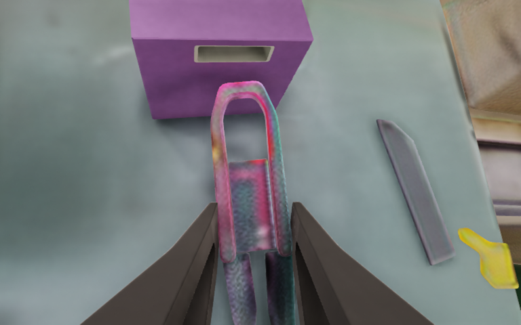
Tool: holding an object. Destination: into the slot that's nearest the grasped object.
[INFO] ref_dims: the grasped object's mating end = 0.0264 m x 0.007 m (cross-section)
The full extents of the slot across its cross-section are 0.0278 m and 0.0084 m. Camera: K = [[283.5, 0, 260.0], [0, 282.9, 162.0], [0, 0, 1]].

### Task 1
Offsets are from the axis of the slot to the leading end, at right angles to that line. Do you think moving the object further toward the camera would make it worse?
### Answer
No
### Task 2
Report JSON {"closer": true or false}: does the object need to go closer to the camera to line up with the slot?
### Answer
{"closer": true}
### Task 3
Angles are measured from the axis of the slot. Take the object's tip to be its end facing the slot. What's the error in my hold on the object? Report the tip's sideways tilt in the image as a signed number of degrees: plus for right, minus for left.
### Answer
6°
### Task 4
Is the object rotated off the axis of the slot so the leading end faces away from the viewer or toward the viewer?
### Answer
Toward
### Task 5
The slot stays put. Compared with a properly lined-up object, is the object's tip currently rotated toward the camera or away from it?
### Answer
The tip is rotated 16° toward the camera.
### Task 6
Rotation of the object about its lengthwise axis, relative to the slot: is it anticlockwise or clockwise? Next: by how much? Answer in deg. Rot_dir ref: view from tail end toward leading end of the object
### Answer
Anticlockwise, 13°
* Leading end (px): [240, 84]
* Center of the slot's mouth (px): [234, 54]
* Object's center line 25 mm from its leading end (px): [246, 147]
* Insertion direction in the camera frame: [-0.19, -0.94, 0.30]
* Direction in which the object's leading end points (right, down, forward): [-0.10, -0.99, 0.03]
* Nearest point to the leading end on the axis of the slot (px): [238, 75]
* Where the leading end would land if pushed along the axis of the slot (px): [236, 63]
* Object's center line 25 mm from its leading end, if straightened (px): [252, 142]
